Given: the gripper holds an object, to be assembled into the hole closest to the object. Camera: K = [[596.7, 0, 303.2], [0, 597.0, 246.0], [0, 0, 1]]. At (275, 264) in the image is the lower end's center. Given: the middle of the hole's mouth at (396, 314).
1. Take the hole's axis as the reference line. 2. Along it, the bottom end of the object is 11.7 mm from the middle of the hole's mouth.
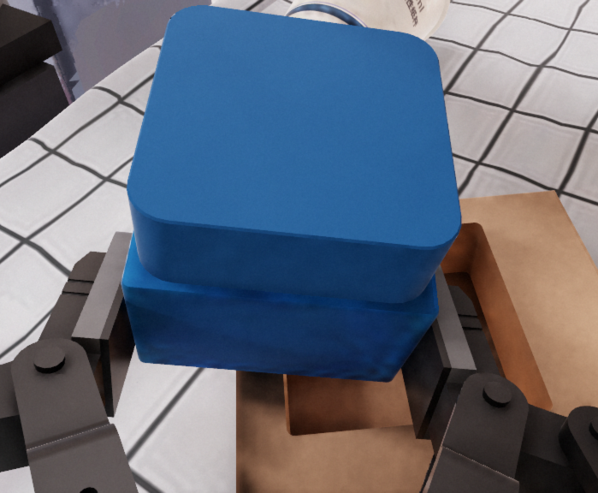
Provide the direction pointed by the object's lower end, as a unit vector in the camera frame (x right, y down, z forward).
[-0.13, 0.55, 0.82]
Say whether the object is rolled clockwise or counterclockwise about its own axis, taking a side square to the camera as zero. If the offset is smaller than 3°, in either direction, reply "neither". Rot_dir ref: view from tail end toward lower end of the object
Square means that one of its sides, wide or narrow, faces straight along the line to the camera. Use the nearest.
Counterclockwise
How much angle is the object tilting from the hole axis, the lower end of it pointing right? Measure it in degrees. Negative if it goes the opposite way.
-11
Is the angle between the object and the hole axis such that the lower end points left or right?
Left
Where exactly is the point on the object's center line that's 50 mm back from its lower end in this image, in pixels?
(298, 136)
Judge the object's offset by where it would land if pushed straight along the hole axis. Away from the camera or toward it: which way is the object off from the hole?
away
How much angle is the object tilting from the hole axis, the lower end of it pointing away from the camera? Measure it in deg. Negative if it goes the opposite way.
9
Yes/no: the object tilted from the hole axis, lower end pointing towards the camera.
No
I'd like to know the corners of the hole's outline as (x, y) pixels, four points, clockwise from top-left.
(274, 240), (480, 222), (555, 410), (287, 436)
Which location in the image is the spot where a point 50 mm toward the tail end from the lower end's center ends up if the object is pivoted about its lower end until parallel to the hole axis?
(255, 110)
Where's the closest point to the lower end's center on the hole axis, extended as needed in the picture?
(399, 287)
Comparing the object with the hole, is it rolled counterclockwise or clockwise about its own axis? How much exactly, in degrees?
Clockwise, 6°
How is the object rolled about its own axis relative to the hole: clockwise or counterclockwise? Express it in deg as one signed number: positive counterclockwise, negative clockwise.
-6
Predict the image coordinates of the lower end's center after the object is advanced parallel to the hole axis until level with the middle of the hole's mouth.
(278, 290)
